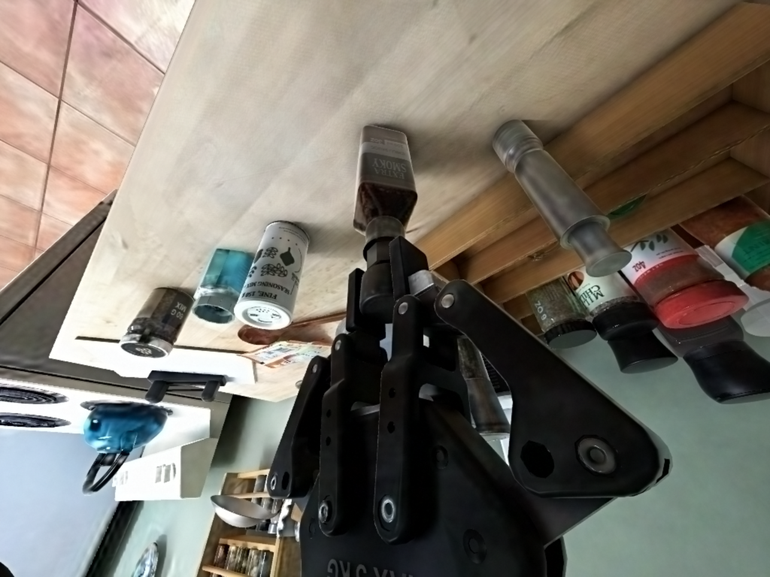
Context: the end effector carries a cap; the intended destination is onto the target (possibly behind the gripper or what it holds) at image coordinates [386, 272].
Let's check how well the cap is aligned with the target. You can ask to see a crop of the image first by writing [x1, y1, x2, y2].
[340, 220, 440, 320]
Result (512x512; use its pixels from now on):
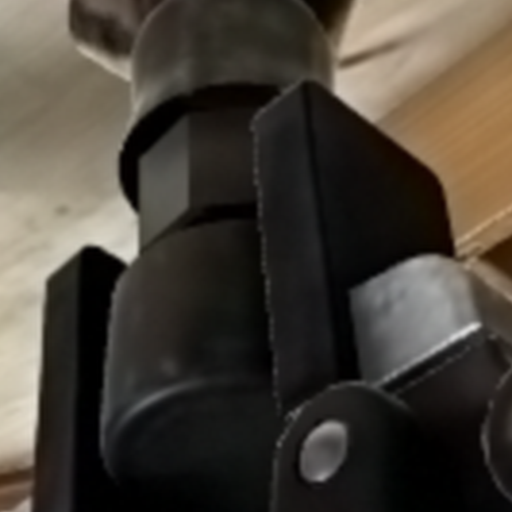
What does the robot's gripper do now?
Shift the cap 2.5 mm to the far side. Then slide it straight on.
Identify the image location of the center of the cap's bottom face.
(243, 310)
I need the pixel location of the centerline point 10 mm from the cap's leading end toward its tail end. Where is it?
(246, 389)
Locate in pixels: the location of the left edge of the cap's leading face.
(111, 316)
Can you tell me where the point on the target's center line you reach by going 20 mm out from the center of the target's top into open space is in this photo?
(247, 424)
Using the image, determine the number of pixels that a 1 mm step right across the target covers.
9.4
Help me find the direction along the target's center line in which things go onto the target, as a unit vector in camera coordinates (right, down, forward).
[-0.03, -0.79, 0.61]
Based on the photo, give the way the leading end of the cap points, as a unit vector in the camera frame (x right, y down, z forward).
[-0.02, -0.78, 0.62]
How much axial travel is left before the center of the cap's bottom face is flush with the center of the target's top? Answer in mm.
7.6 mm
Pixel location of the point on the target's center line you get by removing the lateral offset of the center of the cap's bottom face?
(242, 325)
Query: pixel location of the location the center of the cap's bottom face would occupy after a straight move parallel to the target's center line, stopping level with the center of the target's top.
(240, 254)
